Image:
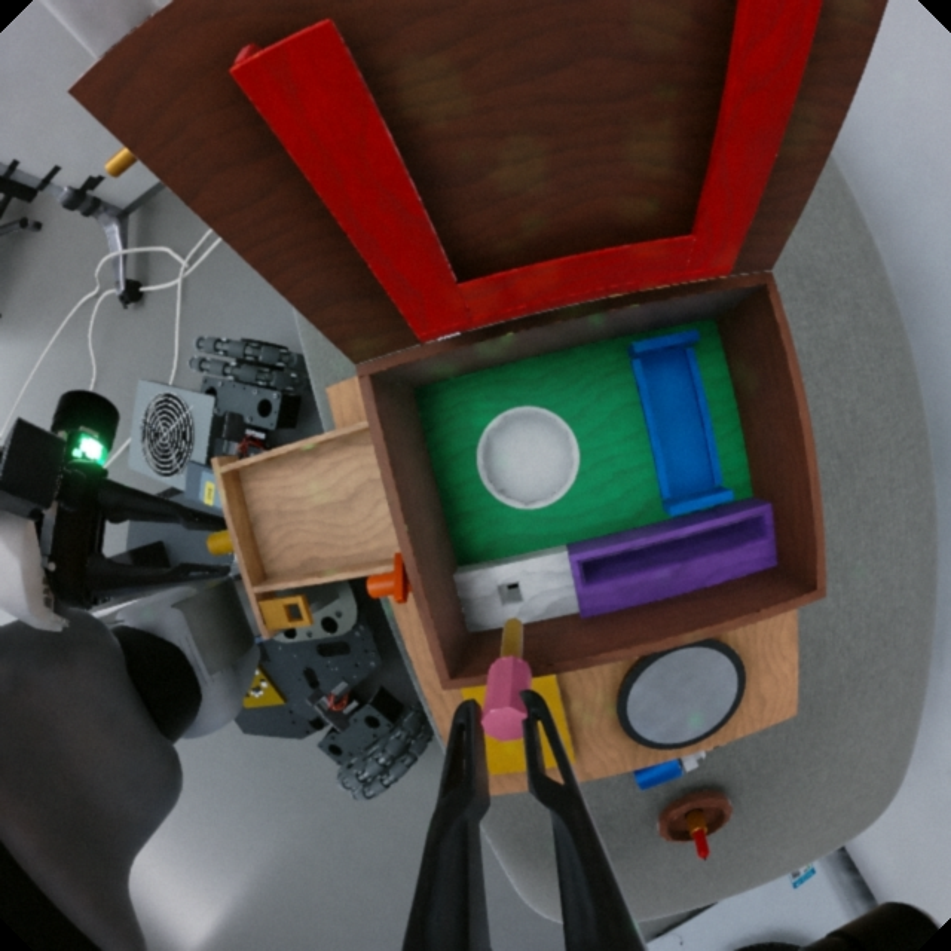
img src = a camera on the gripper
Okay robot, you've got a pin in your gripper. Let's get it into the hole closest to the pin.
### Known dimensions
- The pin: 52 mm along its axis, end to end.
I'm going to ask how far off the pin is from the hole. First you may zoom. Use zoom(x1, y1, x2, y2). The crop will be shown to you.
zoom(470, 550, 620, 700)
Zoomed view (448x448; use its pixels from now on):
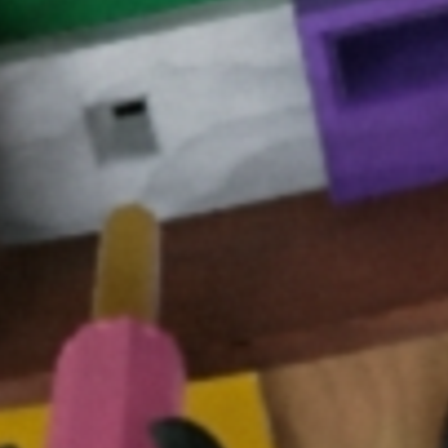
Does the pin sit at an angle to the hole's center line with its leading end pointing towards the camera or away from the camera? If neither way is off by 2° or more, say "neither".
Towards
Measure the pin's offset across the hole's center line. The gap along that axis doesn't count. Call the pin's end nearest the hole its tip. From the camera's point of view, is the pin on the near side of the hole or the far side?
The far side.
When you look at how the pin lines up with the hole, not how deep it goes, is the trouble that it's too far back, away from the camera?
Yes
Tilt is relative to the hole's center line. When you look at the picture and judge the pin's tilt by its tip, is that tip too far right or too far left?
The tip is too far left.
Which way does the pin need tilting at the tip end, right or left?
Right
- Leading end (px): (132, 215)
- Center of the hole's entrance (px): (124, 132)
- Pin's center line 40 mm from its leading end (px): (116, 435)
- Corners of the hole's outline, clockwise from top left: (85, 109), (149, 96), (163, 155), (100, 167)
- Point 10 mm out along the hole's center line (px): (118, 161)
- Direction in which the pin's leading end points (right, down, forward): [0.11, -0.19, 0.98]
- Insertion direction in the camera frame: [0.15, -0.10, 0.98]
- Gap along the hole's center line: 20.0 mm
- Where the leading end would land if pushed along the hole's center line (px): (142, 151)
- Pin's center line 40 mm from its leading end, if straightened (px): (100, 401)
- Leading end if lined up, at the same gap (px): (112, 194)
